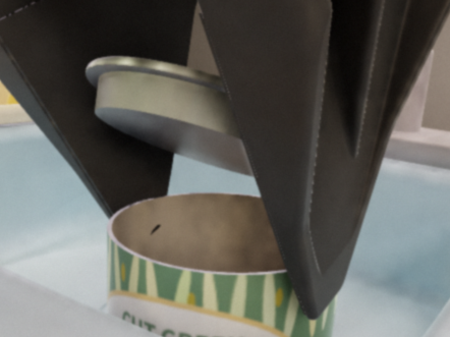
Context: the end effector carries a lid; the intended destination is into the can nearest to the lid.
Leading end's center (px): (212, 151)
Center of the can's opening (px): (228, 225)
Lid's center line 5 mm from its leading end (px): (217, 132)
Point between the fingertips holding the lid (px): (222, 262)
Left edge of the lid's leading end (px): (96, 116)
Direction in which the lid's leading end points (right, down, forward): [-0.28, 0.95, -0.11]
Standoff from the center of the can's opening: 20.9 mm
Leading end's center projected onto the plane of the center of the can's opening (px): (207, 231)
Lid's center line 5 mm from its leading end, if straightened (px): (213, 131)

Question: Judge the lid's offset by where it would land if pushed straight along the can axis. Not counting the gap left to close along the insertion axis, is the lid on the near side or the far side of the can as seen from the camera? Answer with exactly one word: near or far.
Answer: near

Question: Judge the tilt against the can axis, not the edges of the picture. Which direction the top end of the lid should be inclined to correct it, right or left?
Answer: It should be inclined to the left.

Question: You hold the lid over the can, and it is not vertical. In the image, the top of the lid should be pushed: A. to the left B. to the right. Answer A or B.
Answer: A

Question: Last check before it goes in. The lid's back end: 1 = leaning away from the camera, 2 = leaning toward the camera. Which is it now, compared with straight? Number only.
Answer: 1

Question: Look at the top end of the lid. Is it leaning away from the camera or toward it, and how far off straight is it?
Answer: Away from the camera, 21 degrees
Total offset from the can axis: 7.5 mm
